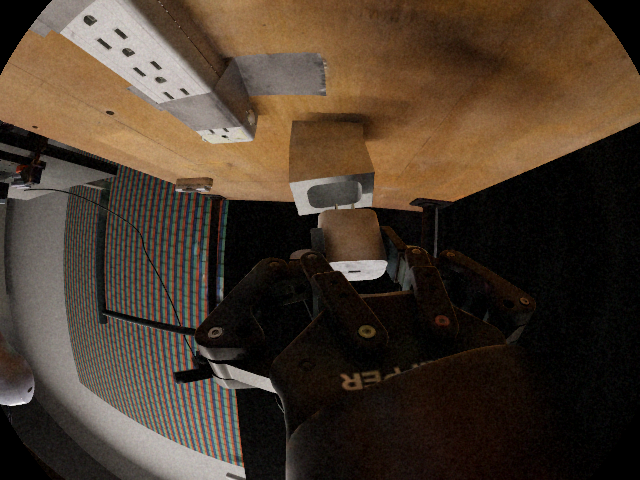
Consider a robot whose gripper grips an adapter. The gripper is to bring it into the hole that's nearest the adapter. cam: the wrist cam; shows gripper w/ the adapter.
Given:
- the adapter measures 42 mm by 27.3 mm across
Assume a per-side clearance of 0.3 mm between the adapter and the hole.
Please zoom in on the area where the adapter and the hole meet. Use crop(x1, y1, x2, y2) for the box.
crop(250, 130, 420, 300)
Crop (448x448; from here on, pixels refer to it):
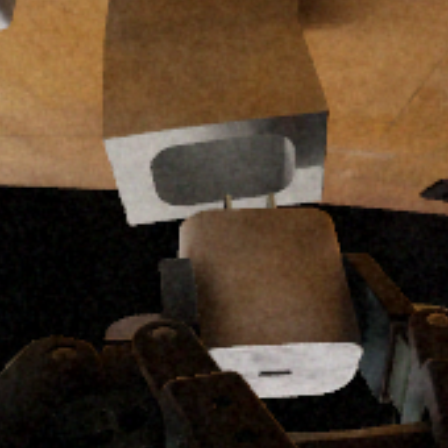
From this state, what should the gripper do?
Tilt the adapter's rear end 4 deg farther from the camera, pivoting on its leading end. Turn it 8 deg counterclockwise, as seen from its rear end. Shift the adapter 5.7 mm left and 1.6 mm closer to the camera. Then guide it straight in.
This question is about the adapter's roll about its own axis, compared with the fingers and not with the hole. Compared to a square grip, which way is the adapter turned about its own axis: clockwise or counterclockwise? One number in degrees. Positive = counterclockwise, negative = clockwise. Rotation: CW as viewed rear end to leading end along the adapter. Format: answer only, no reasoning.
0
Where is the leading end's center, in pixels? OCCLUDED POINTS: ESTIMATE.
(248, 198)
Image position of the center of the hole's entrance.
(224, 171)
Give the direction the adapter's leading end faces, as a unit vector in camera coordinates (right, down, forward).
[-0.06, -0.81, 0.58]
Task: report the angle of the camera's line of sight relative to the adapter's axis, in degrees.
47
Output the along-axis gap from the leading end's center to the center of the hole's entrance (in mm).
10.1
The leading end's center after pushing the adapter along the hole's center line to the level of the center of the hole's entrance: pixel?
(243, 172)
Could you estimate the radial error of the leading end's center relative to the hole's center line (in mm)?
6.0
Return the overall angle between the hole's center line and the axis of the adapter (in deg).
4
